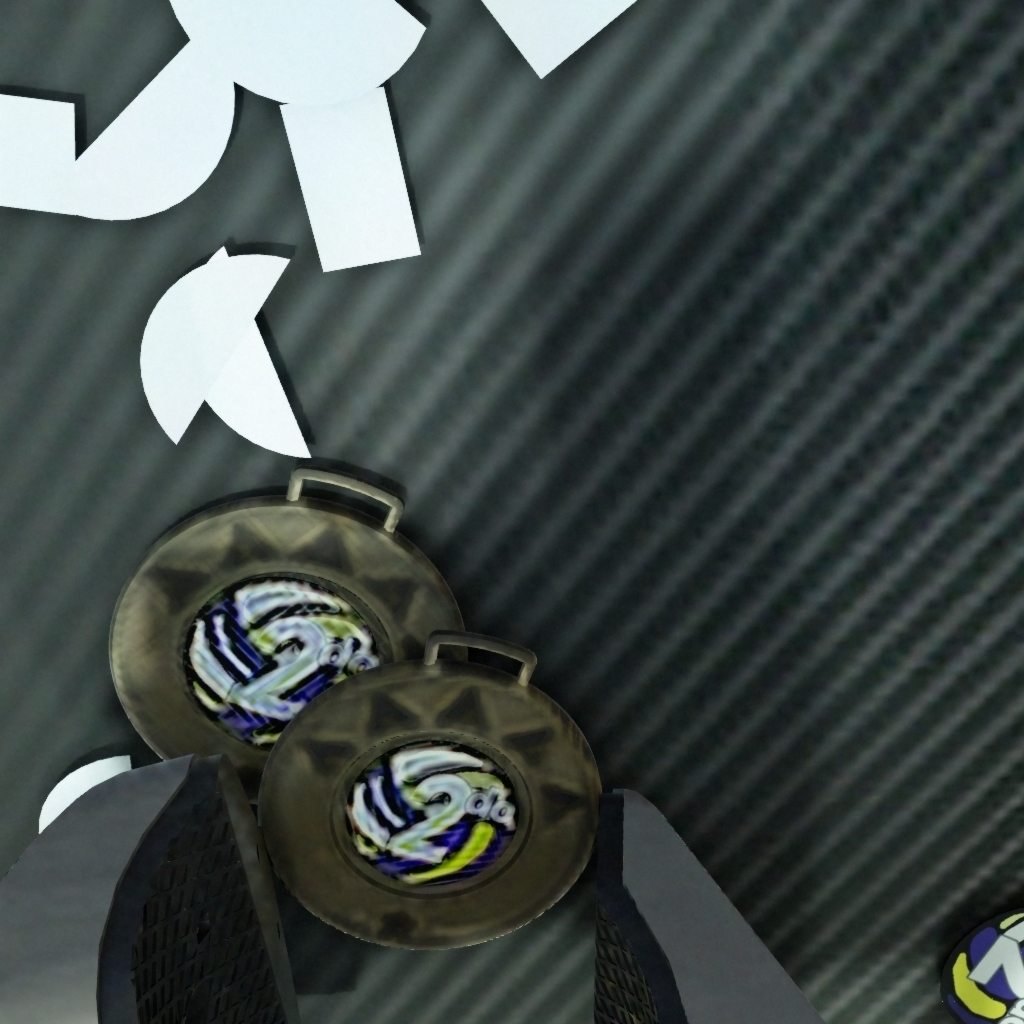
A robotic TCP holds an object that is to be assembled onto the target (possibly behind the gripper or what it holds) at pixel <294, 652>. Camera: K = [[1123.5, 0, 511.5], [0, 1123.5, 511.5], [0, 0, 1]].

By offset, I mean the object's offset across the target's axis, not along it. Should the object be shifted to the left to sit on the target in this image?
Yes

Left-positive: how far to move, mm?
17.0 mm

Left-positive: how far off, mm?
-17.0 mm

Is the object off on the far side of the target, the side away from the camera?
Yes

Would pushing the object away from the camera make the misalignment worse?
Yes
